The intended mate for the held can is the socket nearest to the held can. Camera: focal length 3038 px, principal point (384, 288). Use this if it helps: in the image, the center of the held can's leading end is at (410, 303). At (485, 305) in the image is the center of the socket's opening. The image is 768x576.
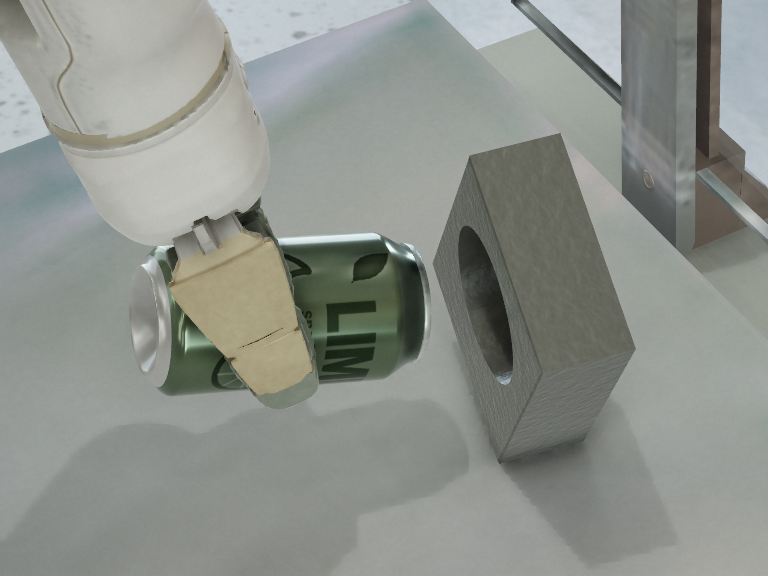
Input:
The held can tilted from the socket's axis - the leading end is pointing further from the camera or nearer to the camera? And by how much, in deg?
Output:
further, 8.1°
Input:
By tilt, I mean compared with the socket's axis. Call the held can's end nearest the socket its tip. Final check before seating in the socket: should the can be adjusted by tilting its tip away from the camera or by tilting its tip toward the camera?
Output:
It should be adjusted by tilting its tip 8.1° toward the camera.
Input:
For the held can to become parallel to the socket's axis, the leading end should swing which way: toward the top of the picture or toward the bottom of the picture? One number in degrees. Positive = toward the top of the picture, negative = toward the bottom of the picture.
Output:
+9.8
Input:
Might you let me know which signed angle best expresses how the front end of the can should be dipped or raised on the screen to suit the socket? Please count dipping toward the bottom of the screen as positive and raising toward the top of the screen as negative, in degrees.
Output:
-9.8°
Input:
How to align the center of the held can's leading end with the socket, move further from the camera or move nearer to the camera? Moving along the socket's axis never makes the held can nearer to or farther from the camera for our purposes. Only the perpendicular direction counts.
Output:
nearer
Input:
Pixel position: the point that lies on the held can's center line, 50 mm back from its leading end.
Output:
(302, 310)
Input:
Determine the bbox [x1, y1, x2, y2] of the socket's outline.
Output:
[458, 225, 512, 384]
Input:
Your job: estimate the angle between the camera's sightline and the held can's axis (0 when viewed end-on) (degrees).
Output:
70.4°
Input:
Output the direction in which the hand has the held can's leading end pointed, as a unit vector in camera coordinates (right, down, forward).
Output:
[0.94, -0.06, 0.33]
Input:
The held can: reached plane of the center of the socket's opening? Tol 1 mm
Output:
no
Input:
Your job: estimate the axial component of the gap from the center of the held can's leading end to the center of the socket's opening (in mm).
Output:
27.1 mm
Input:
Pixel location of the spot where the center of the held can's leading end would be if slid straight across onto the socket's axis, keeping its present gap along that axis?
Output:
(425, 320)
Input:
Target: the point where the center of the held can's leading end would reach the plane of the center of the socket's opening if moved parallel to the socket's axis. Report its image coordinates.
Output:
(469, 288)
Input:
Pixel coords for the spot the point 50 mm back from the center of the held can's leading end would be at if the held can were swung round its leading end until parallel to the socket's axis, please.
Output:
(301, 331)
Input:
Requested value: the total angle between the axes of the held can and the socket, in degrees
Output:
12.7°
